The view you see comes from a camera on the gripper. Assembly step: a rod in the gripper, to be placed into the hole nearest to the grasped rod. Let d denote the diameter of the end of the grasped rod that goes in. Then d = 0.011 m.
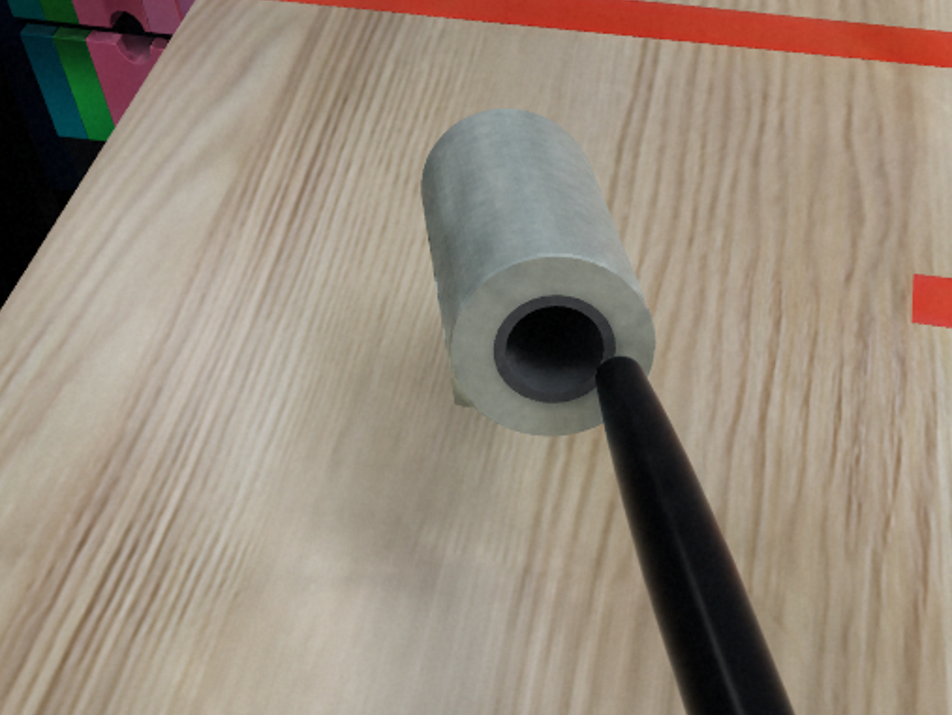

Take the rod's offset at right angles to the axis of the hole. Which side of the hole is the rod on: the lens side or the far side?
the far side
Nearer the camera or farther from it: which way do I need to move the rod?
Nearer the camera.
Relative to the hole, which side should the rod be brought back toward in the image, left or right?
Left
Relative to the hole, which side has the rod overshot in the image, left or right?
Right
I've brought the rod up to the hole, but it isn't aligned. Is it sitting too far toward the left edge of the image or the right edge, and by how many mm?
The right edge, 8 mm
